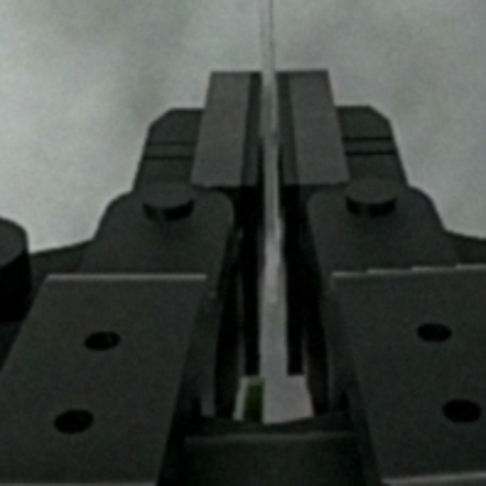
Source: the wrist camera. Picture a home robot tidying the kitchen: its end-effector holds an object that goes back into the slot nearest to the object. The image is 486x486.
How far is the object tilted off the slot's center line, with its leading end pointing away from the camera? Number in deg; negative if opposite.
0

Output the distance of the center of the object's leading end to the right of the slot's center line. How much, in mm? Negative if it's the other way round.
3

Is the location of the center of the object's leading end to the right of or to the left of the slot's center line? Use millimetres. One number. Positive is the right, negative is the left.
3
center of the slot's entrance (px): x=252, y=415
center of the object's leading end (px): x=272, y=297
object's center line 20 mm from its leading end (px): x=268, y=165
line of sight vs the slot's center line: 53°
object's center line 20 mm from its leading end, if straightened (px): x=272, y=165
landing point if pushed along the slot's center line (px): x=273, y=413
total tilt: 1°
